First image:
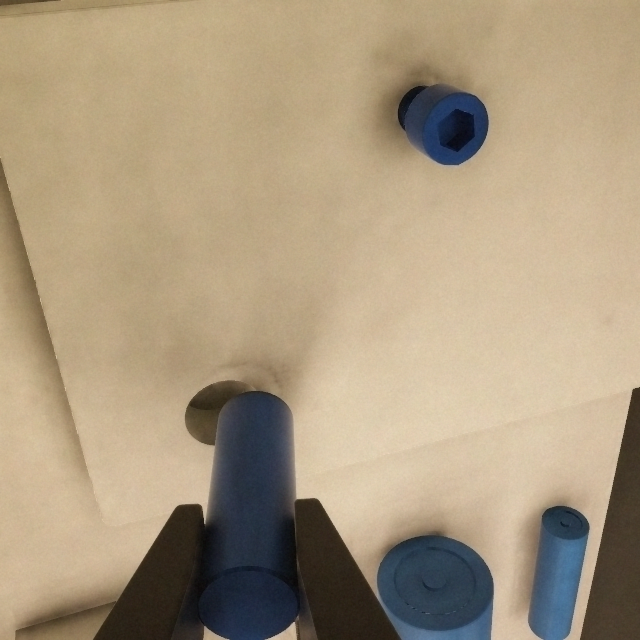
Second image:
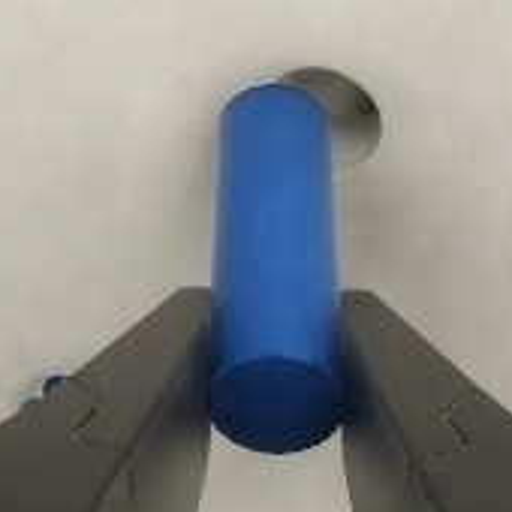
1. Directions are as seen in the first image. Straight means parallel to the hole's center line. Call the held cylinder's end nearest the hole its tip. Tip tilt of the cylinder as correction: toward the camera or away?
As correction, the tip should be tilted 7° toward the camera.
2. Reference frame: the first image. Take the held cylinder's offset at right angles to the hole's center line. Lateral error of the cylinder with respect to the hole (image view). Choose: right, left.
Right
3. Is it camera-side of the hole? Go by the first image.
No.
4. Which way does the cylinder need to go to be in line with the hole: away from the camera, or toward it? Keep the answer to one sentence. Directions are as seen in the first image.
It needs to go toward the camera.
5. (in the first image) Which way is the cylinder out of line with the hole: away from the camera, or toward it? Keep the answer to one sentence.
It is out of line away from the camera.
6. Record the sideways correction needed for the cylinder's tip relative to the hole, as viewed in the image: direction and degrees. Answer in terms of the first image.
Left, 14°
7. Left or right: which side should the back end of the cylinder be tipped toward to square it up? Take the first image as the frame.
Right
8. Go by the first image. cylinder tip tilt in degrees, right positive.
14
